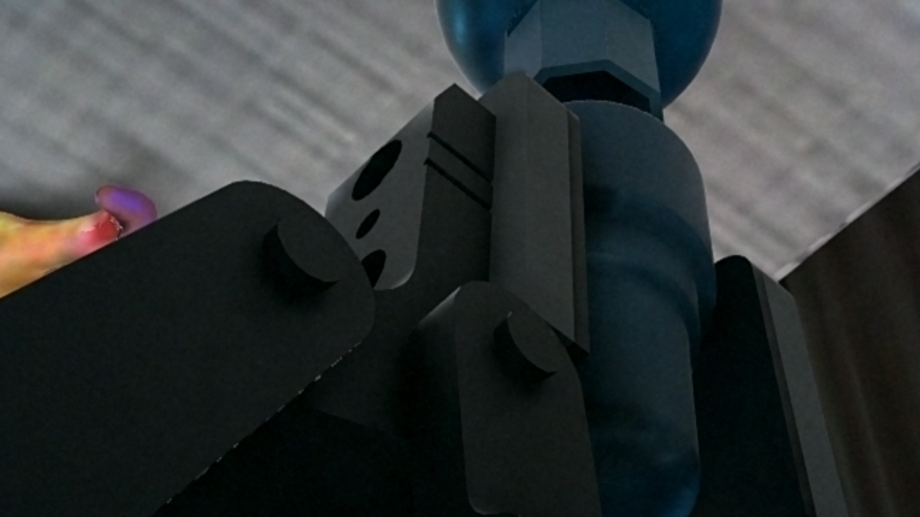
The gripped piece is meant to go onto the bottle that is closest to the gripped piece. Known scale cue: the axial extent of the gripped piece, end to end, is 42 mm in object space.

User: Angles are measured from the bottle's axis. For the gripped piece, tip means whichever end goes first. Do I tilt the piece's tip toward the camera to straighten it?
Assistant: No.
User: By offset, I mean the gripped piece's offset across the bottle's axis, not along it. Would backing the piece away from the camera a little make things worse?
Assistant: No
